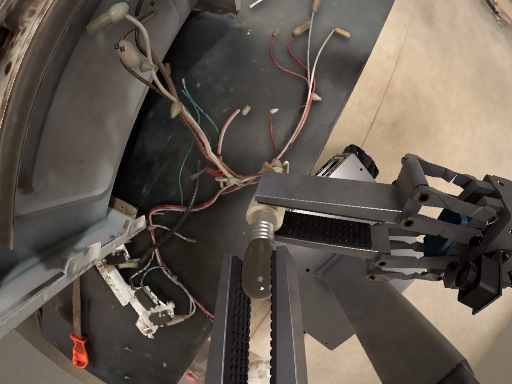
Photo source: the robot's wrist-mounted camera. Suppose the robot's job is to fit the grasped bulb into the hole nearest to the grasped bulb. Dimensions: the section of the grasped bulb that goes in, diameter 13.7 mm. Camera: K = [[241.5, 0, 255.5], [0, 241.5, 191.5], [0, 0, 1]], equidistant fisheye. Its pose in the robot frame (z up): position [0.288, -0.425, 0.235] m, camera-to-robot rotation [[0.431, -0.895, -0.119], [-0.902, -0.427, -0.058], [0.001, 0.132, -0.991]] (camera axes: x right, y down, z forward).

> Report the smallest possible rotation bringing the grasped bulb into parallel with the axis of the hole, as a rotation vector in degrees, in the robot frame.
[-11, 3, -7]
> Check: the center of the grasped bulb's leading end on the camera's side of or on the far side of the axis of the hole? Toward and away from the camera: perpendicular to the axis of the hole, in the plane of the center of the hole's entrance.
camera's side
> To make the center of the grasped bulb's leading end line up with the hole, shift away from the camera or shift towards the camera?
away
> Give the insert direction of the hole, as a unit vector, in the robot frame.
[0.55, 0.00, -0.84]
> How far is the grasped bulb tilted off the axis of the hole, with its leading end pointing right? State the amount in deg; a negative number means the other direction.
-12
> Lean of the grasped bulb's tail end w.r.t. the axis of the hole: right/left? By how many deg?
12° right
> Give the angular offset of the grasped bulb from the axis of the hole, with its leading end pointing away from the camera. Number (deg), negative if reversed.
-5
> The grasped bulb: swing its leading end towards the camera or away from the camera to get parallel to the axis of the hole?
away
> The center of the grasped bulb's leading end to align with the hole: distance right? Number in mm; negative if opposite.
1
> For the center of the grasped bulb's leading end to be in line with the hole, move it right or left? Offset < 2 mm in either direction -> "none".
none
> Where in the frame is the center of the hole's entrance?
(263, 220)
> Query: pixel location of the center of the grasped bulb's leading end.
(262, 220)
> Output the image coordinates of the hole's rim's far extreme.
(260, 228)
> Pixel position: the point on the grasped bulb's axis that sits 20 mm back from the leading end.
(260, 251)
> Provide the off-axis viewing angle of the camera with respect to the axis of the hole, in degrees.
46
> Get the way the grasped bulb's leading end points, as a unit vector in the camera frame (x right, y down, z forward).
[0.05, -0.71, 0.70]
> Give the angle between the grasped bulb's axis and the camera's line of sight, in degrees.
52
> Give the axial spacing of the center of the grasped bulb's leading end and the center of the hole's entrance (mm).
2
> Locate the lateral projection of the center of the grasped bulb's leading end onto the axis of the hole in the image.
(262, 223)
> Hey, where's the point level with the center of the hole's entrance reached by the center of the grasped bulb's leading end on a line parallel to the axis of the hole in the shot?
(263, 217)
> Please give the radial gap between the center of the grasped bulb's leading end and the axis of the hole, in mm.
2
